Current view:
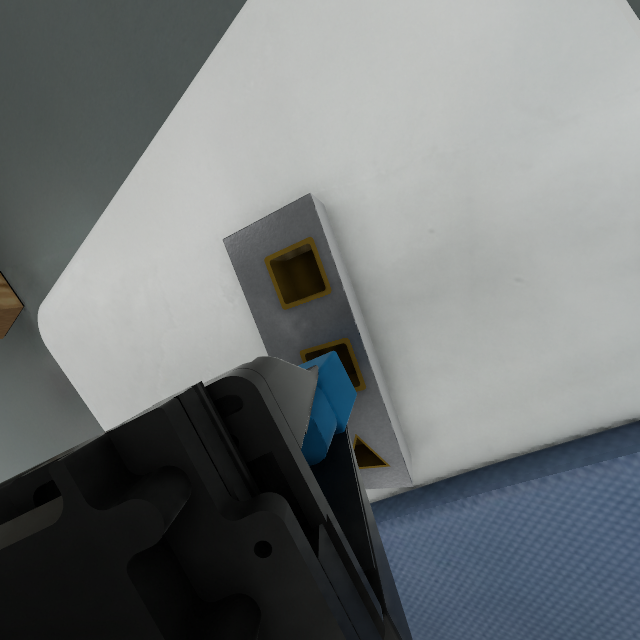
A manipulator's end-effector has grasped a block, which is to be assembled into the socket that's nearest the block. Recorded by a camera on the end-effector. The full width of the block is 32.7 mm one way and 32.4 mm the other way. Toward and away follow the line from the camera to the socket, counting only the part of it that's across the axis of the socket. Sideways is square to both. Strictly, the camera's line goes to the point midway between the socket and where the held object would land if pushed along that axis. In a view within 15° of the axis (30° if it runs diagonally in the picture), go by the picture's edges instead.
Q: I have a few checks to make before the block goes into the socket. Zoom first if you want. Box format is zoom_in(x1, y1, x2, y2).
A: zoom_in(270, 300, 380, 410)
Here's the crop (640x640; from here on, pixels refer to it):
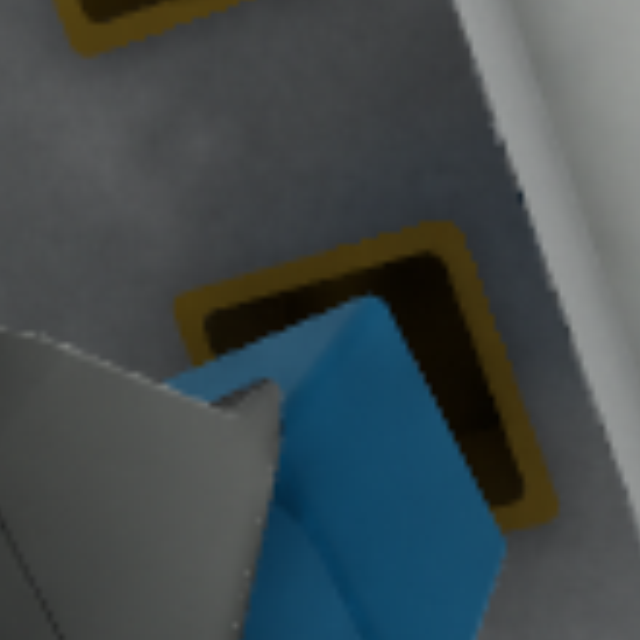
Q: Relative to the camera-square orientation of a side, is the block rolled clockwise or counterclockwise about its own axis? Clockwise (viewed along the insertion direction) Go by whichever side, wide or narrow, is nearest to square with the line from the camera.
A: Clockwise
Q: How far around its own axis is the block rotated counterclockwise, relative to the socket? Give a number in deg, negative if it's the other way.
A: 7
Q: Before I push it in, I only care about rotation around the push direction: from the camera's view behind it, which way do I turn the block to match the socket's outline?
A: Clockwise
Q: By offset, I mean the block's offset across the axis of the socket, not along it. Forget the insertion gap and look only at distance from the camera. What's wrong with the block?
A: Too close to the camera.
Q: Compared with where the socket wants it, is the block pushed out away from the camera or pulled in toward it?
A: Pulled in
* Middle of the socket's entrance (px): (360, 405)
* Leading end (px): (319, 471)
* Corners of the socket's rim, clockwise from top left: (198, 314), (439, 247), (530, 500), (287, 550)
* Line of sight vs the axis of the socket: 27°
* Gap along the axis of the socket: 23.5 mm
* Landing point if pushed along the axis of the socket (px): (369, 390)
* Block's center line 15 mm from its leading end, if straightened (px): (279, 536)
